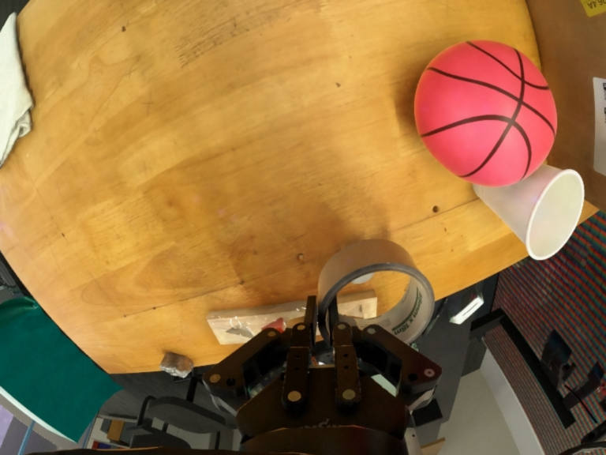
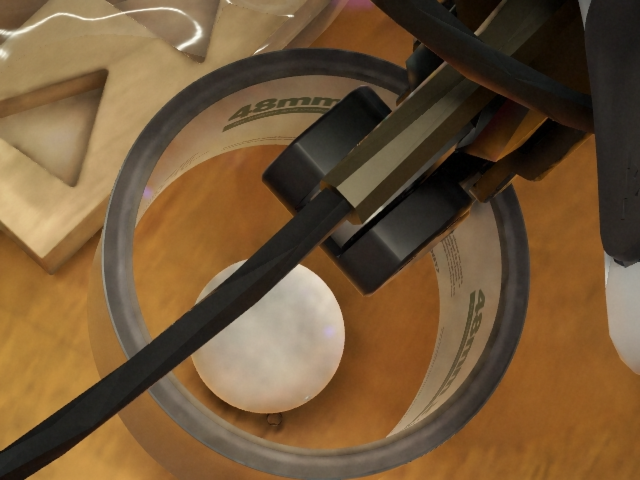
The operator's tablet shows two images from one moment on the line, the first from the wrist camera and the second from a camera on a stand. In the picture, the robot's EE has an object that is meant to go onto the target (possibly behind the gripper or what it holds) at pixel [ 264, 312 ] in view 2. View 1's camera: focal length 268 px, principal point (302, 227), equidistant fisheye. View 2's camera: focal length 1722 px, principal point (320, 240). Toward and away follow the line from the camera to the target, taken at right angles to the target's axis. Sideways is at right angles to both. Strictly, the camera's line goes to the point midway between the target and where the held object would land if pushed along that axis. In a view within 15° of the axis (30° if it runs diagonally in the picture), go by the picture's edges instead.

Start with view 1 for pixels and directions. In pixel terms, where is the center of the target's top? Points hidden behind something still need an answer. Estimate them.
(361, 276)
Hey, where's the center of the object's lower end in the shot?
(368, 285)
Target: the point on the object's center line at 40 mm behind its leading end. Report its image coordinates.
(377, 311)
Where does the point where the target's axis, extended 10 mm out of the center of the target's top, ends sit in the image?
(364, 282)
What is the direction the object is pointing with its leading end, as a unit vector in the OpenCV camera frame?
[0.04, -0.32, 0.95]
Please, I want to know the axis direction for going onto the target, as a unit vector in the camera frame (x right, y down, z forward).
[-0.05, -0.48, 0.88]
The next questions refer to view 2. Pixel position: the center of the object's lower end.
(276, 307)
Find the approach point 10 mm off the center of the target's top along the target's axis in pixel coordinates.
(263, 300)
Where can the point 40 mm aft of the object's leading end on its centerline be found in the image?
(307, 265)
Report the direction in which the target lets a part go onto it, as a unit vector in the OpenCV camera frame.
[0.00, 0.33, 0.94]
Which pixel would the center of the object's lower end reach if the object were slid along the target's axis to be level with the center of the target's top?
(278, 333)
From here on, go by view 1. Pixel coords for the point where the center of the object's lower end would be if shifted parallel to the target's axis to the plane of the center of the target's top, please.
(363, 270)
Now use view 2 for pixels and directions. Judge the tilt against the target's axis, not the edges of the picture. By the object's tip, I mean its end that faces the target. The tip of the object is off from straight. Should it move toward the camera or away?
toward
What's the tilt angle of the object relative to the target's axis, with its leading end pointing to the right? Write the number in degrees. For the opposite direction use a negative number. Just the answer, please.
-10
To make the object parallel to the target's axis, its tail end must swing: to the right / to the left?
Left
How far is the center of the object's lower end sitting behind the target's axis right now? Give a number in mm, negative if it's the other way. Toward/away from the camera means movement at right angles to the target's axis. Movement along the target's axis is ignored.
-5.7
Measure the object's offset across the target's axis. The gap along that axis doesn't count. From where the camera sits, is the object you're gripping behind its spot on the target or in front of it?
In front
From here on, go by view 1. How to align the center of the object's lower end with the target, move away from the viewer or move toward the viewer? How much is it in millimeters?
Away, 5.6 mm
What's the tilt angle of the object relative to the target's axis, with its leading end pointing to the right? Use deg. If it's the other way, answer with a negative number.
1
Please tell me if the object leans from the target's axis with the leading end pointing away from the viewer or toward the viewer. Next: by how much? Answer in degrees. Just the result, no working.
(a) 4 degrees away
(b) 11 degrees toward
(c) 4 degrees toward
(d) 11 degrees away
d
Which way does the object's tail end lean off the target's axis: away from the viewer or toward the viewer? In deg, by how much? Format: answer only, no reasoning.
Toward, 11 degrees
